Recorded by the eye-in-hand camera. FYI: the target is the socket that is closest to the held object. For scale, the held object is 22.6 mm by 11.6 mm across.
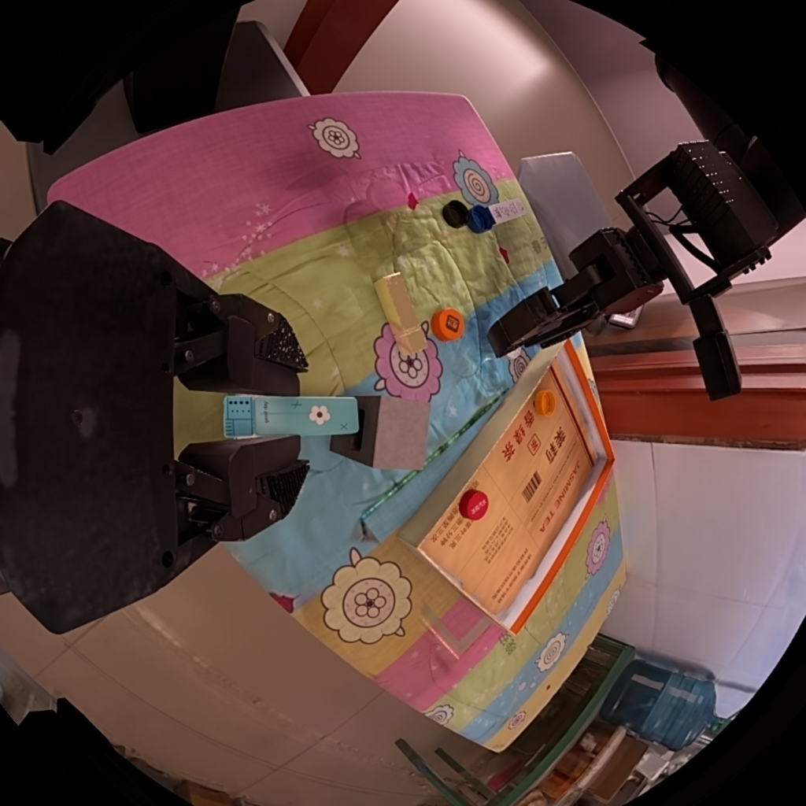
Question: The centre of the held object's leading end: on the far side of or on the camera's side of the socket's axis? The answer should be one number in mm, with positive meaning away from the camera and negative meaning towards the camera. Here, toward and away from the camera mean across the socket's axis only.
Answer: -3
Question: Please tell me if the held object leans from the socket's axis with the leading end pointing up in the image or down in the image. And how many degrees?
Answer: 7° up
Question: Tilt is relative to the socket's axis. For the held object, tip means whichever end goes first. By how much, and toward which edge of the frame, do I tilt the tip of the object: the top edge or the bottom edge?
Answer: 7° toward the bottom edge
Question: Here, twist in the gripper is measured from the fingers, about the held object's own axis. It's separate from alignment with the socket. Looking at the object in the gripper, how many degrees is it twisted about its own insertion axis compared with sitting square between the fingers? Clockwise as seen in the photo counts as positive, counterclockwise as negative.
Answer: -8°
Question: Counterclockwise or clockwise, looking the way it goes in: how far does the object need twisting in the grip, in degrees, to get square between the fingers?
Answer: clockwise, 8 degrees
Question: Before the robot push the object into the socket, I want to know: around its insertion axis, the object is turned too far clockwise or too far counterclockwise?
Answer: Too far counterclockwise
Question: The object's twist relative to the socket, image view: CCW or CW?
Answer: CCW
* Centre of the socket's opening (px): (357, 430)
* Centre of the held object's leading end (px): (355, 415)
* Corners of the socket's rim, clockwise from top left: (354, 408), (365, 409), (360, 453), (350, 449)
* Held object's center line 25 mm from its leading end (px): (318, 416)
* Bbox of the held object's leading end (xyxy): [351, 397, 360, 433]
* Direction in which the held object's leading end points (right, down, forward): [0.85, 0.00, 0.53]
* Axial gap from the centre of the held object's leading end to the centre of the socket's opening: 4 mm
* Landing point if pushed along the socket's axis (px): (360, 415)
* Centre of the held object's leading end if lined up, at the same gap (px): (352, 429)
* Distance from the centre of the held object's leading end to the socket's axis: 10 mm
